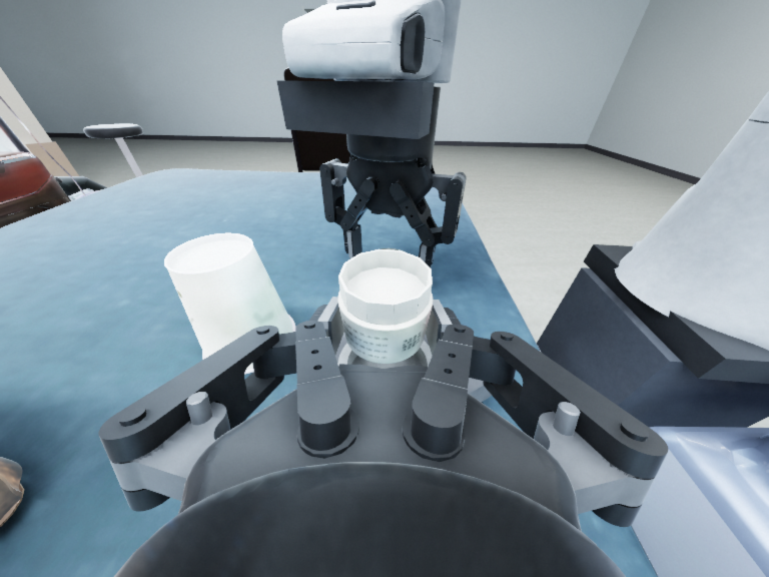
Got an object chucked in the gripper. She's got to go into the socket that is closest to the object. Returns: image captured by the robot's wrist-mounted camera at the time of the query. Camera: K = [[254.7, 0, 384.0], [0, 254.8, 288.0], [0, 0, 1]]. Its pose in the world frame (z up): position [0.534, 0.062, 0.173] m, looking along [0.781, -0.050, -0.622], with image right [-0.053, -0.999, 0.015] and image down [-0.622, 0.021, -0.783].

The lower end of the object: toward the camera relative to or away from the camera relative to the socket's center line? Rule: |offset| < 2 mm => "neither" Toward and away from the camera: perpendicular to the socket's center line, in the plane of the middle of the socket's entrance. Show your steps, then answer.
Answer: Leading end at [384, 331], socket at [387, 362]
Gap along the axis ≈ 26.1 mm
Pushed straight in, it lands at [384, 356]
Its miss has a component of 5.3 px away from the camera
Scale that way ≈ 1.24 px/mm
Offset = 5.3 / 1.24 = 4.3 mm
Answer: away
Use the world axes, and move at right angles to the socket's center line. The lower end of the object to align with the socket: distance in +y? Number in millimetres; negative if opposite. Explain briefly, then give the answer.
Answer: Move right ≈ 2.2 mm, along [-0.08, -1.00, 0.00]
Move away from the camera ≈ -4.3 mm, along [1.00, -0.08, 0.00]
y: 2.2 × -1.0 + -4.3 × -0.08 = -1.9 mm
Answer: -1.9
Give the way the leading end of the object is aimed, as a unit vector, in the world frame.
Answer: [0.01, 0.00, -1.00]
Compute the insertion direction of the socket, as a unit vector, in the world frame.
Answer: [0.00, 0.00, -1.00]
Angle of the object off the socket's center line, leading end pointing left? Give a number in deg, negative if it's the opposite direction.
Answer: 0
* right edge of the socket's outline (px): [427, 363]
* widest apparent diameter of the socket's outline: 80 px
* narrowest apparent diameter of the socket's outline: 68 px
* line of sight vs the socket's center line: 35°
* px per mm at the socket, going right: 1.5
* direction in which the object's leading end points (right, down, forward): [-0.01, 0.78, 0.63]
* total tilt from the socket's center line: 1°
